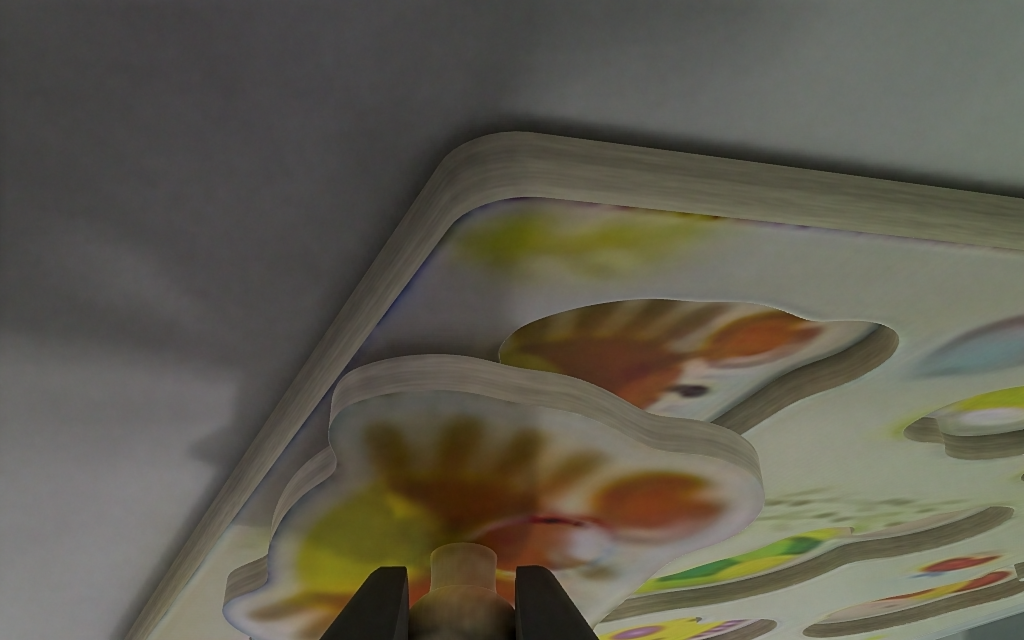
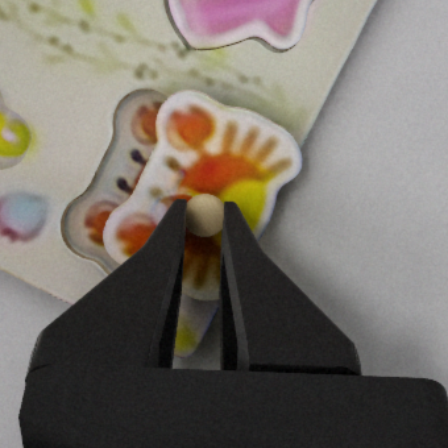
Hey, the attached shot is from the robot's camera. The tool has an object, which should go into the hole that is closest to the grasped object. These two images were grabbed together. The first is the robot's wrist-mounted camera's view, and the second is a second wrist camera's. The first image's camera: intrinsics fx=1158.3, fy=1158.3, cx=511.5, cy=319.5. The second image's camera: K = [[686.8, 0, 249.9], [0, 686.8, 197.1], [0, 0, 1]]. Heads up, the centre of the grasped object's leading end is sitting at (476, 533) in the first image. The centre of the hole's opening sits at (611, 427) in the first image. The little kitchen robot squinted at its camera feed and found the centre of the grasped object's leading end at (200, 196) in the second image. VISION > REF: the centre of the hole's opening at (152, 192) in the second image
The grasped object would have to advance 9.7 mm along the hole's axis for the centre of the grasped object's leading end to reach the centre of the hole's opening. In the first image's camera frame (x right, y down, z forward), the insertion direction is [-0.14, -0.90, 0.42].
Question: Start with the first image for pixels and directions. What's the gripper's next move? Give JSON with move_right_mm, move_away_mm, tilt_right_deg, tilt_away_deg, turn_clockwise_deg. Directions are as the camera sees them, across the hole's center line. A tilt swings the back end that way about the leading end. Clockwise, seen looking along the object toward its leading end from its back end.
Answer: {"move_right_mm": 16.1, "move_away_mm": 1.2, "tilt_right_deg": 7, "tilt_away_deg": 14, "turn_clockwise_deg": 0}
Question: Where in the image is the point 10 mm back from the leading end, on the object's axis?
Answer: (475, 622)
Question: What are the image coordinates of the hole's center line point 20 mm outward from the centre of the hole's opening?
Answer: (645, 609)
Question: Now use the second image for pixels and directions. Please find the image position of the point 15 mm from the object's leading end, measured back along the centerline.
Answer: (200, 212)
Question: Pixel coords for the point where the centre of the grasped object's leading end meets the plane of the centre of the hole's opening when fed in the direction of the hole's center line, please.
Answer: (204, 195)
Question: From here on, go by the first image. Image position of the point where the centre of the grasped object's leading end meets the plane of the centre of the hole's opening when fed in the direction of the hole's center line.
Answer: (465, 446)
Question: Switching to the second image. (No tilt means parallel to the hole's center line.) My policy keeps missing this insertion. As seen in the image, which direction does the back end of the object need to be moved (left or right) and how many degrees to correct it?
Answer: Left, 7 degrees
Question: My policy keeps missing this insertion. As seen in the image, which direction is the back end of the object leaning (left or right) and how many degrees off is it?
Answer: Right, 7 degrees
